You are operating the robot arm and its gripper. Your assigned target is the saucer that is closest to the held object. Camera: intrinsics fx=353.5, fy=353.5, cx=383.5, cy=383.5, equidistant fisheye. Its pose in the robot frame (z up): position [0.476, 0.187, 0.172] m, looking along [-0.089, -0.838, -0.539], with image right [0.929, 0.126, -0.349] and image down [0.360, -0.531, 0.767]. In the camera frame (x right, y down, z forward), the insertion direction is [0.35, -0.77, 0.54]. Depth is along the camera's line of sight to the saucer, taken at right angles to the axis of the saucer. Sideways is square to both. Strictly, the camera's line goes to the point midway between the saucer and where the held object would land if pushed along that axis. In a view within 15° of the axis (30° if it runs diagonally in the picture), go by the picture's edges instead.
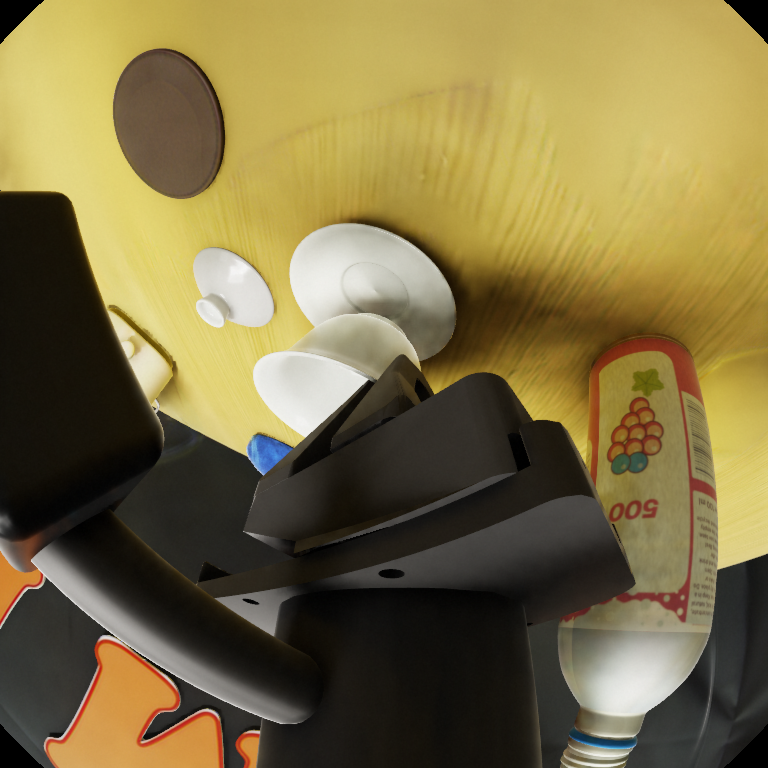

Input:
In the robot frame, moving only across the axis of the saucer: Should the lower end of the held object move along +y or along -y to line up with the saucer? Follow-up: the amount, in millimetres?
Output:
16.3 mm +y
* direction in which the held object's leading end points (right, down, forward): [0.34, -0.77, 0.54]
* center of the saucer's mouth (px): (366, 304)
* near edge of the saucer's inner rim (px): (398, 244)
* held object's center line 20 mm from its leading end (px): (362, 366)
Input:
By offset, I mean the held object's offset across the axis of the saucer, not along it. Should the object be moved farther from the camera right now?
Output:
No
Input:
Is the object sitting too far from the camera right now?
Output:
Yes
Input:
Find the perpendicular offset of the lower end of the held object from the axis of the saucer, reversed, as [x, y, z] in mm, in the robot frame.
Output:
[-9.5, 16.3, 0.0]
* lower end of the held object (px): (376, 338)
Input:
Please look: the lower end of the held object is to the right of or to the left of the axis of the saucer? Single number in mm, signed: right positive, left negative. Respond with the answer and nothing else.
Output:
13.1
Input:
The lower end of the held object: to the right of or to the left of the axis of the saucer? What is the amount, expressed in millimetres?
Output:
13.1 mm right
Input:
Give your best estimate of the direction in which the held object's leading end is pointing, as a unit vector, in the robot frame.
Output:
[-0.01, 0.00, -1.00]
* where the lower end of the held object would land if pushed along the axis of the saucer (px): (380, 330)
